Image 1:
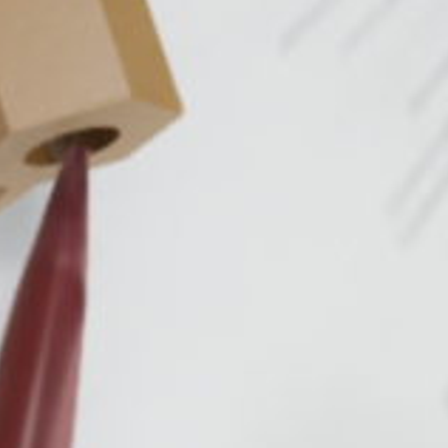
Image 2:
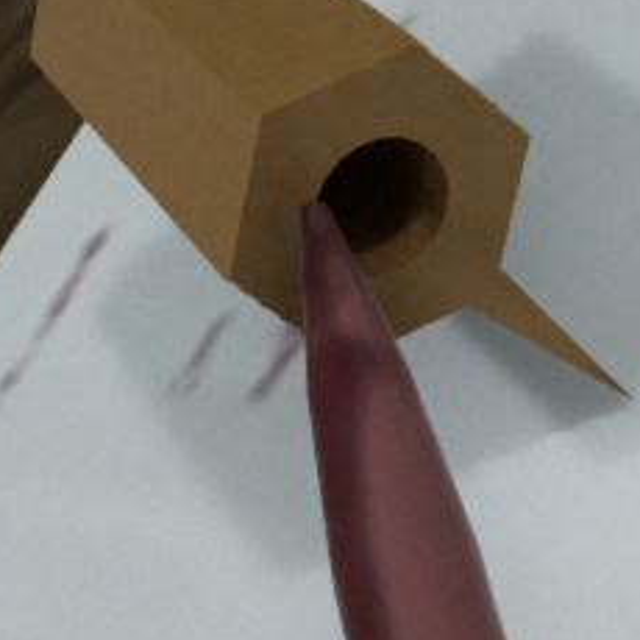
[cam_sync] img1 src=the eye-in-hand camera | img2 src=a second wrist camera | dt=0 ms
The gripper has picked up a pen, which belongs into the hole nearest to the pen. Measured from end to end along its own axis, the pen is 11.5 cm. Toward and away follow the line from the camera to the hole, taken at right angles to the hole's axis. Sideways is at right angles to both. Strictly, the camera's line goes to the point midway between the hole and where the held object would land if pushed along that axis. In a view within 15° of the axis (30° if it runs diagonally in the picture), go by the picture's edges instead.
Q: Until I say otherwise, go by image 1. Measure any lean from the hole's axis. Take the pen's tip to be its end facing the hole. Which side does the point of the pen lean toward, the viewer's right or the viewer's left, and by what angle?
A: The viewer's right, 26.2°
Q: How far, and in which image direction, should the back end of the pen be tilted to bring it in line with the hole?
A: 26.2° to the right
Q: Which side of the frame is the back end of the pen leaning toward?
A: Left
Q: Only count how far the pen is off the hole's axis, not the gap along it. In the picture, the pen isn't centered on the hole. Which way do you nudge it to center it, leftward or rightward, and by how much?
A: Leftward, 1 mm
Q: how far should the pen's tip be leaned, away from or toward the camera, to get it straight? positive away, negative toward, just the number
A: -5.9°
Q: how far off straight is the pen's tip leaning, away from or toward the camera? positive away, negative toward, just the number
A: +5.9°
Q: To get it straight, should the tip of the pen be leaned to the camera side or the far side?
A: Lean it 5.9° to the camera side.
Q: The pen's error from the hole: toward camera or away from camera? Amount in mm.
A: Toward camera, 6 mm.
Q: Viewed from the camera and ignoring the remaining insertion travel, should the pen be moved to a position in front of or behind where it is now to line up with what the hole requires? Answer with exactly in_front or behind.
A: behind
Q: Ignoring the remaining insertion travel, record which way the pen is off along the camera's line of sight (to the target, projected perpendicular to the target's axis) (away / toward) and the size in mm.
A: Toward, 6 mm
